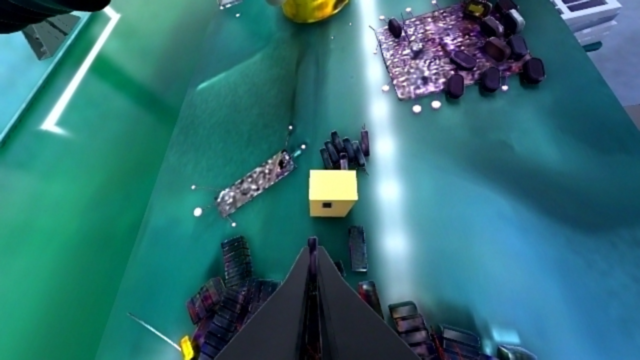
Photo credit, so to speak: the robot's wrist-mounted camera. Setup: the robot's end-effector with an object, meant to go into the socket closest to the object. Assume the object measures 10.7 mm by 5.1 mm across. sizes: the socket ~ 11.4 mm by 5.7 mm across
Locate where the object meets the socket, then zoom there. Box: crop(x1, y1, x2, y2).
crop(230, 180, 390, 340)
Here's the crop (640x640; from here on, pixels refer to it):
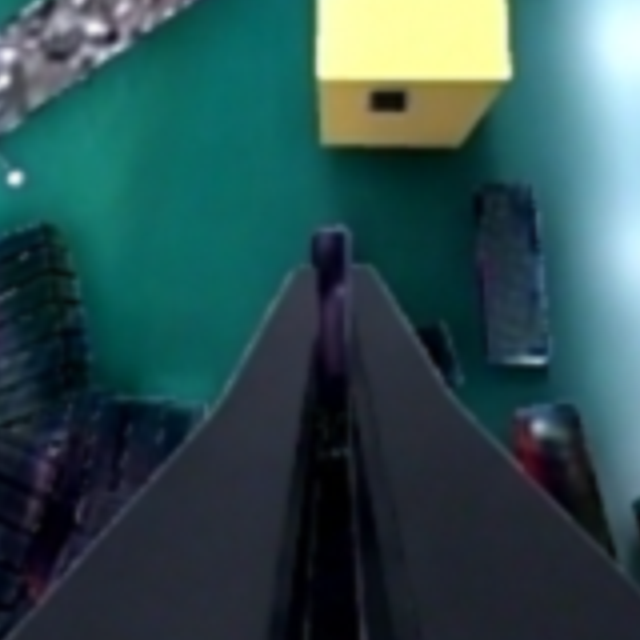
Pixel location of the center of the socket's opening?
[388, 101]
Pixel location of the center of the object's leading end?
[331, 228]
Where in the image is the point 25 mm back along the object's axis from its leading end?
[332, 437]
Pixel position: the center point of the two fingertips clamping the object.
[333, 303]
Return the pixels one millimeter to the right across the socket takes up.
7.0
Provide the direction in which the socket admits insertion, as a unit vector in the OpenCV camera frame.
[0.00, -0.93, 0.37]
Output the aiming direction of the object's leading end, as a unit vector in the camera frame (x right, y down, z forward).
[-0.02, -0.93, 0.37]
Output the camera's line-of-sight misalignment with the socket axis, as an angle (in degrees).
75.3°
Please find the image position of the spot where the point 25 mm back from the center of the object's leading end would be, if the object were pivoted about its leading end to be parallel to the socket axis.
[328, 437]
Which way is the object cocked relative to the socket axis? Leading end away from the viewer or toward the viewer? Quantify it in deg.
Toward, 0.3°
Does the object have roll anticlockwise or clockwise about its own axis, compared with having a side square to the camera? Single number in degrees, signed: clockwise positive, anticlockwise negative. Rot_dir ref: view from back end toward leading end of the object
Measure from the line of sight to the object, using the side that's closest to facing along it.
-0.9
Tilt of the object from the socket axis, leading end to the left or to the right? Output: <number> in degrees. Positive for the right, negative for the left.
-1.1
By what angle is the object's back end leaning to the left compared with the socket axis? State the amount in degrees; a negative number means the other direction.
-1.1
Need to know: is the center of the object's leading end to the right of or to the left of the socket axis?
Left
